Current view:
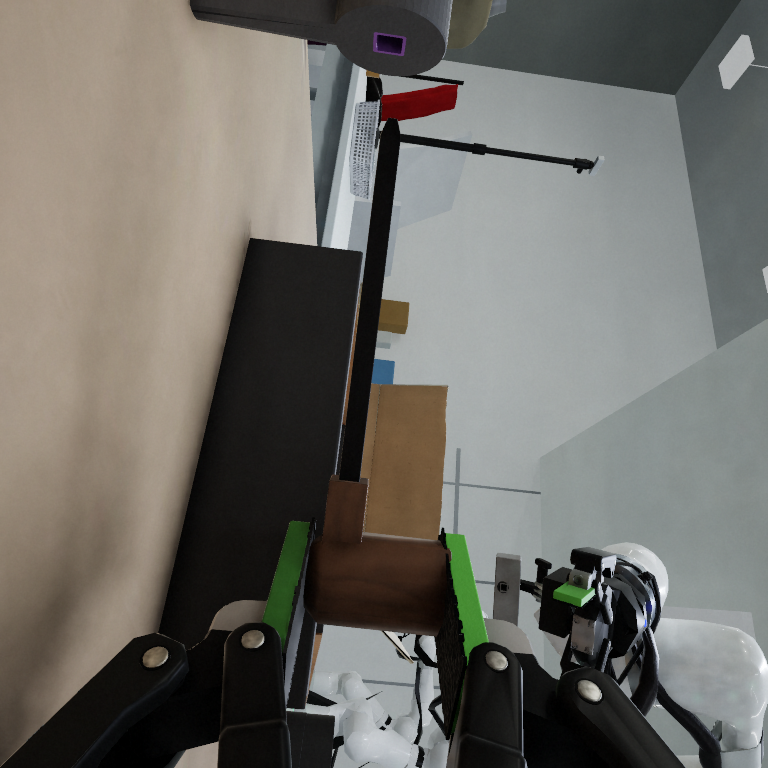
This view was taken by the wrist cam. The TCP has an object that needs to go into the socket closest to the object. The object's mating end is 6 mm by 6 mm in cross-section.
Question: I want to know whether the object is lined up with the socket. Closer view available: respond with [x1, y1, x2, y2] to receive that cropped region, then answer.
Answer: [220, 0, 500, 280]
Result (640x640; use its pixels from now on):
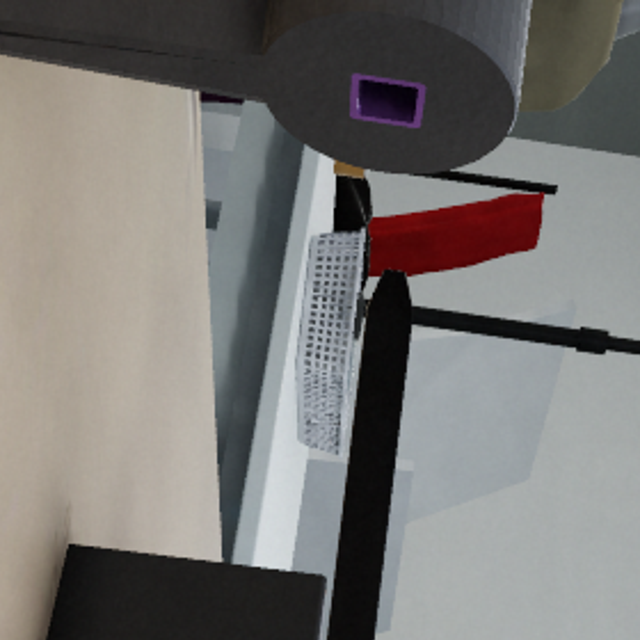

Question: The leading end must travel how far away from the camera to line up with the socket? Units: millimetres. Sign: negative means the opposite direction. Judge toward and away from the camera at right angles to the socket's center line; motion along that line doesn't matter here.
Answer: +2

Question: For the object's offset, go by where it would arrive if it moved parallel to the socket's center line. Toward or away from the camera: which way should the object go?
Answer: Away from the camera

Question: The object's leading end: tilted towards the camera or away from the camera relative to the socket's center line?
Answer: away

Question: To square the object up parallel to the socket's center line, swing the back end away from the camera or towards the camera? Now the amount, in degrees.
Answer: away, 4 deg

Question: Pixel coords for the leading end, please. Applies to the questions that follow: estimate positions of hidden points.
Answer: (394, 274)

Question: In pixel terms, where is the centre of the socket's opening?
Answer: (387, 101)

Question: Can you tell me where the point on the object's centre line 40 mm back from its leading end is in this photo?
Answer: (357, 581)

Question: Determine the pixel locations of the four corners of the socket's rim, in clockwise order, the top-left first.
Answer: (358, 78), (418, 88), (413, 123), (357, 114)

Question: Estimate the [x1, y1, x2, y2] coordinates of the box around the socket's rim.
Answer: [357, 78, 418, 123]

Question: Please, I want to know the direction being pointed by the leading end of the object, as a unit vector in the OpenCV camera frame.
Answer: [0.12, -0.99, 0.02]

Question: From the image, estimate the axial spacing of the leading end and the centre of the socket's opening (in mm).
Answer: 22 mm

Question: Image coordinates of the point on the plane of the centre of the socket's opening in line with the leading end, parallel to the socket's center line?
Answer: (415, 97)

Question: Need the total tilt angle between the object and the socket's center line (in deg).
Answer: 4 deg
